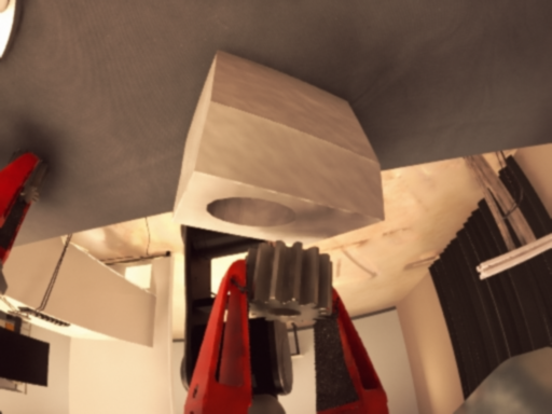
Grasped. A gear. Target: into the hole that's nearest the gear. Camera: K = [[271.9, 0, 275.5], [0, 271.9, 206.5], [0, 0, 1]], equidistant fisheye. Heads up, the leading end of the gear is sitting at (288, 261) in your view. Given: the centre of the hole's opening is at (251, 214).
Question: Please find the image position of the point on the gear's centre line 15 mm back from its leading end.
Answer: (286, 290)
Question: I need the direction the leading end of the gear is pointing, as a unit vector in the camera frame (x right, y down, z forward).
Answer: [0.10, -0.80, 0.59]
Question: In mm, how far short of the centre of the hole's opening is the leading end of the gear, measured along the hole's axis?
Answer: 19.9 mm
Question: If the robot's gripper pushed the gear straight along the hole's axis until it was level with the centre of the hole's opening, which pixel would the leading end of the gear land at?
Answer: (290, 222)
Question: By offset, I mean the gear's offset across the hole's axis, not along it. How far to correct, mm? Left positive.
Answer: 19.4 mm
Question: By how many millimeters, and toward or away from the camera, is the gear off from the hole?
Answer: 8.1 mm away from the camera.
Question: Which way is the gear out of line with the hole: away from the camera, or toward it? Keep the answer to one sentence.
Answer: It is out of line away from the camera.
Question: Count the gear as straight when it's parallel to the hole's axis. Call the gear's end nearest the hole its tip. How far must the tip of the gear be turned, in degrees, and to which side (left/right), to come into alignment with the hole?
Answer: 3 degrees, left
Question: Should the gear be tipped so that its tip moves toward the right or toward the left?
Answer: Its tip should move toward the left.
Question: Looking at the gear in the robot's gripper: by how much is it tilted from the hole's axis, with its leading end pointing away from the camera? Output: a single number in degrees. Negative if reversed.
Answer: +17
